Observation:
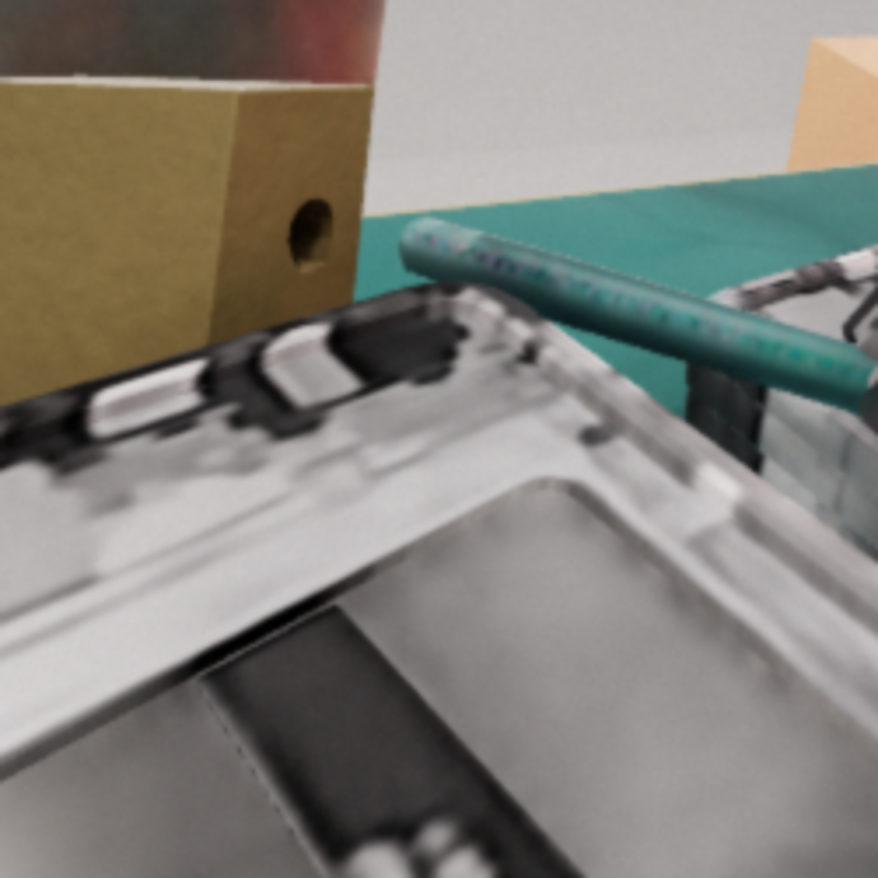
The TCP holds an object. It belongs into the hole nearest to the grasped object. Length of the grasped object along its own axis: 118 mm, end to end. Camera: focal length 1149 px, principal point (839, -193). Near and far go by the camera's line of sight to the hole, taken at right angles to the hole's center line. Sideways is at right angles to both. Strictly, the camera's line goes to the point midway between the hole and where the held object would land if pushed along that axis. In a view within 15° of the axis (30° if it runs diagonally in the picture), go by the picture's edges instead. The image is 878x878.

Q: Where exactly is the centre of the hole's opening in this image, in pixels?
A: (312, 235)

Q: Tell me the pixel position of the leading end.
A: (407, 241)

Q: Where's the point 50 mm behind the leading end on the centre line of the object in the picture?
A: (791, 358)

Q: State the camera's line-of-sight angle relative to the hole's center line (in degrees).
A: 50.5°

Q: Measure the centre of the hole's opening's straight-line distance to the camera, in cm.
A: 16.4 cm

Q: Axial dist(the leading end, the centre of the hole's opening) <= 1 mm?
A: No

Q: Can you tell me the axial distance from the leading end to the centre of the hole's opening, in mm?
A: 10.2 mm

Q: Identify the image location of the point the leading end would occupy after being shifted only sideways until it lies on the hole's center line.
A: (382, 240)

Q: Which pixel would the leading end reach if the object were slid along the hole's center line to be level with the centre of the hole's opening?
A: (338, 236)

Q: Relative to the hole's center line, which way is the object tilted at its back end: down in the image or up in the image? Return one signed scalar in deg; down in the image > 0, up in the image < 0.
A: 11.0

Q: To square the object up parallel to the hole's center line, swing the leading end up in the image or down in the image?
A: Down

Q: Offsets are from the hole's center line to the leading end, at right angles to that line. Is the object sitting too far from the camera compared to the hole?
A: Yes

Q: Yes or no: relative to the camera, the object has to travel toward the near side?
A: Yes

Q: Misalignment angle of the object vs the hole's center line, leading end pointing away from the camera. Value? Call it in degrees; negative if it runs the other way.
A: -11.5

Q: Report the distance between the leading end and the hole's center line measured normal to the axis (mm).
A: 4.8 mm
